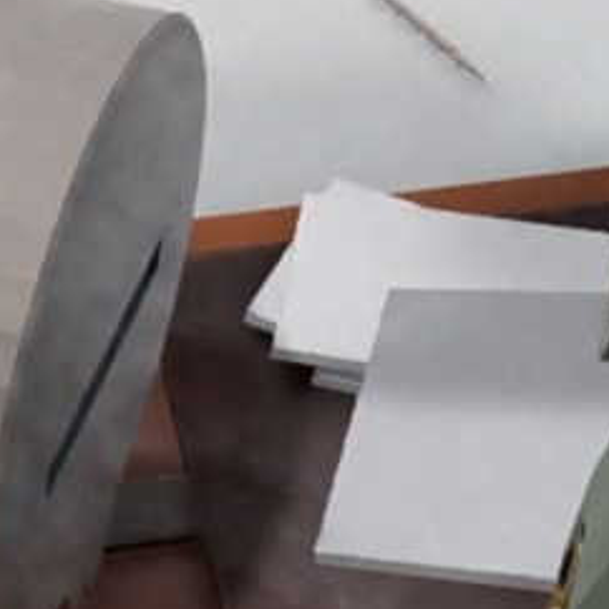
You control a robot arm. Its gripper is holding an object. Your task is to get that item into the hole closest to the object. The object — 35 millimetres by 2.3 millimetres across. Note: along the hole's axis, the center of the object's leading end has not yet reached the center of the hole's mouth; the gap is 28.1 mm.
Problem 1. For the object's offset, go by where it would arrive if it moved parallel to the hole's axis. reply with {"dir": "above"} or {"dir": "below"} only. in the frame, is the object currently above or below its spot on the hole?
{"dir": "above"}

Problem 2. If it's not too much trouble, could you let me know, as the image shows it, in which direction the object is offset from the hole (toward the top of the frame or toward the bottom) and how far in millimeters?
Toward the top of the frame, 1.1 mm

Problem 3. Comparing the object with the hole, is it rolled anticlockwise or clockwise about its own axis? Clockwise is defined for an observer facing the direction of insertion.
Anticlockwise

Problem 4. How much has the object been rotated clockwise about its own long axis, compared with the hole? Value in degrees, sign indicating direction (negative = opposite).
-5.5

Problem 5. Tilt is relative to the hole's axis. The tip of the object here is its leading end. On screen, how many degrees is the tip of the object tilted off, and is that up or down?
11.1°, down

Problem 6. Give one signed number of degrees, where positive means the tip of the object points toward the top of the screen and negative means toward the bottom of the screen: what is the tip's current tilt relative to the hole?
-11.1

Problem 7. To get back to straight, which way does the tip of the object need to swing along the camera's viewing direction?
Toward the camera

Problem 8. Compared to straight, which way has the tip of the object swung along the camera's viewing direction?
Away from the camera

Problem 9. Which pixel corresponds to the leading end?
[353, 420]

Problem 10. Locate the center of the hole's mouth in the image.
[106, 362]

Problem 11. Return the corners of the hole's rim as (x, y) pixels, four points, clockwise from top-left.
[161, 235], [158, 266], [46, 499], [46, 473]

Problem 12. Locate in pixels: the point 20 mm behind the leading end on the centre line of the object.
[558, 433]

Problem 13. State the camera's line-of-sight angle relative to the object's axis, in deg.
79.9°

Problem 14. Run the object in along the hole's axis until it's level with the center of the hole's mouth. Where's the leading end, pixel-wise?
[106, 352]
